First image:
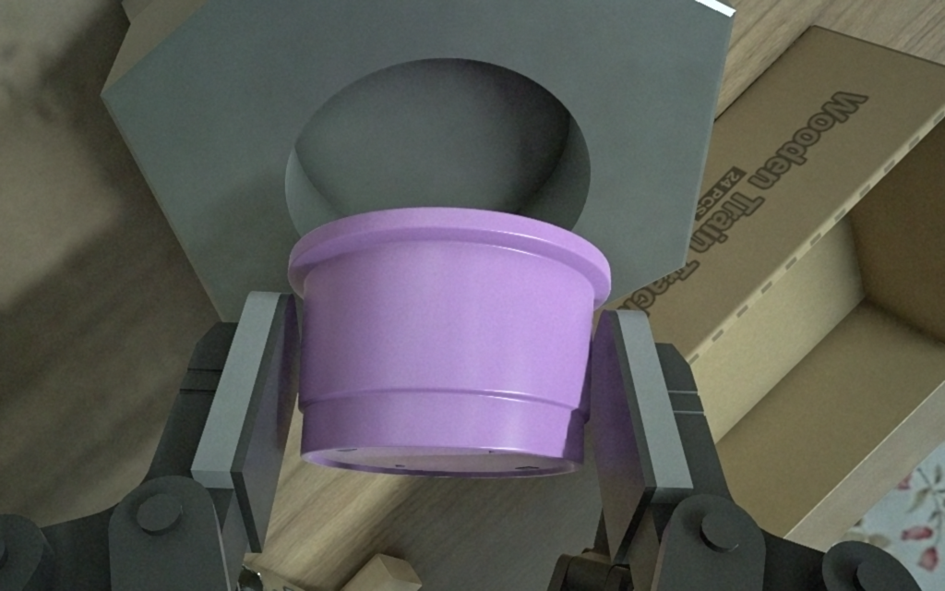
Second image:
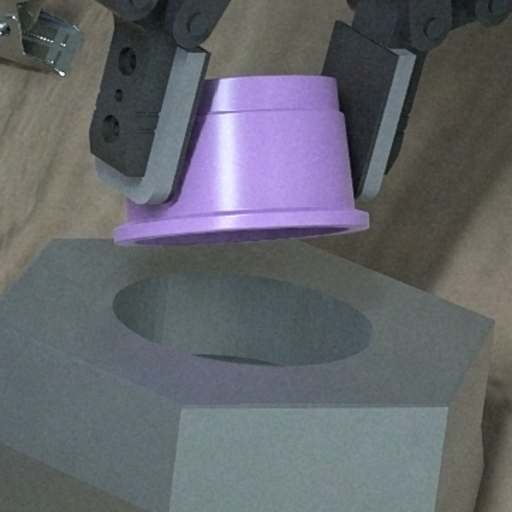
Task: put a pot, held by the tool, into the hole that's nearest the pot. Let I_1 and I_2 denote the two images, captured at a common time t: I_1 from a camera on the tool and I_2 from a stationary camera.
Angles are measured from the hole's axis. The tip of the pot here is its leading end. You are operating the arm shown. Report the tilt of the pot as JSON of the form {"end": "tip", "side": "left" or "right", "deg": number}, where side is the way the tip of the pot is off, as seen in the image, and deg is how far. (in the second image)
{"end": "tip", "side": "right", "deg": 11}
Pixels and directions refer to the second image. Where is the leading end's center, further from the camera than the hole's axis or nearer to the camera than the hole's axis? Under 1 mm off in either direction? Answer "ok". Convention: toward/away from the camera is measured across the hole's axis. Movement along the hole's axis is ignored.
Further
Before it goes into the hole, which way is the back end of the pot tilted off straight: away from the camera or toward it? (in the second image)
The back end is tilted 22° away from the camera.
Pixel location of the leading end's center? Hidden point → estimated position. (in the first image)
[450, 276]
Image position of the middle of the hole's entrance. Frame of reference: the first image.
[441, 196]
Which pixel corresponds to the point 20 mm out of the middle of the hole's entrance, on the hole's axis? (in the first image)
[449, 268]
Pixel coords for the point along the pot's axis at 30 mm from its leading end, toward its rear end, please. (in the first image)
[443, 440]
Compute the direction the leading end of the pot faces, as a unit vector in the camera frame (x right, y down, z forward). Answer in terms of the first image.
[0.03, -0.94, 0.33]
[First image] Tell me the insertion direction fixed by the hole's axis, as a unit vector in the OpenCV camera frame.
[-0.11, -0.74, 0.67]
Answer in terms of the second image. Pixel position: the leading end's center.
[242, 236]
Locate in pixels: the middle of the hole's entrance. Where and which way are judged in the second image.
[243, 318]
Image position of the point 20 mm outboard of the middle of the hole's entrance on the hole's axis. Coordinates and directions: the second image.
[253, 235]
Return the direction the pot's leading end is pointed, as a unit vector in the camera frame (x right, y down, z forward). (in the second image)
[0.06, 1.00, -0.03]
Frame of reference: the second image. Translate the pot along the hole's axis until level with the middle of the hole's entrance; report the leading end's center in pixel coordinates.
[232, 313]
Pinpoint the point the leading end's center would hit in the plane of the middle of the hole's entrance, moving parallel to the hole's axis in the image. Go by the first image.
[442, 209]
